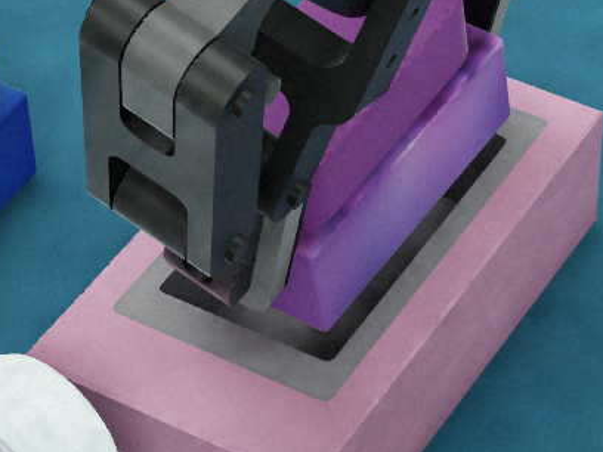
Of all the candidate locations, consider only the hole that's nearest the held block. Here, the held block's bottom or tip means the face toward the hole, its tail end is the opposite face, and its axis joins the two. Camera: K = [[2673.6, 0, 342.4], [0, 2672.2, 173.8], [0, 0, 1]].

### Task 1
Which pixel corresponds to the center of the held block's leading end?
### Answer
[355, 192]
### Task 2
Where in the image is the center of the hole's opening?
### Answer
[338, 212]
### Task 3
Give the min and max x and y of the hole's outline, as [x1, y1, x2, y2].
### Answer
[156, 77, 510, 363]
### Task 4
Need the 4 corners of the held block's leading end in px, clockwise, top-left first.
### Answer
[381, 60], [514, 116], [326, 336], [189, 270]
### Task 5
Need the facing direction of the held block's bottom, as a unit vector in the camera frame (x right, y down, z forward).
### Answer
[0.11, 0.68, 0.73]
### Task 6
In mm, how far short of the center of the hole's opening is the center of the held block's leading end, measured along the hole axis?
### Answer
4.8 mm
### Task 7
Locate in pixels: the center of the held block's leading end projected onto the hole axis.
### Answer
[338, 193]
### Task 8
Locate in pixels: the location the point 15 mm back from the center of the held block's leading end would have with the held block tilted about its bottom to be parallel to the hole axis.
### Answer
[354, 131]
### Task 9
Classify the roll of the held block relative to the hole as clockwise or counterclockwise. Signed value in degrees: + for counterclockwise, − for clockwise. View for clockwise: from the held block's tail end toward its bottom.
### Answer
-5
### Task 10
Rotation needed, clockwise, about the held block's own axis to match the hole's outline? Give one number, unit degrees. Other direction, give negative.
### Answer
-5
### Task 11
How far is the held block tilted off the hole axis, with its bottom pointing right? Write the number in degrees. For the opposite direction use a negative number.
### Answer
6
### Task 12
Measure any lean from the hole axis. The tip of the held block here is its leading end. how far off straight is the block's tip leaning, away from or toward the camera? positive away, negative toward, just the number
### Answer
+4°
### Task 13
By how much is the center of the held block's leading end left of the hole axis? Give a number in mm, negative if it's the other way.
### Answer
-3.0
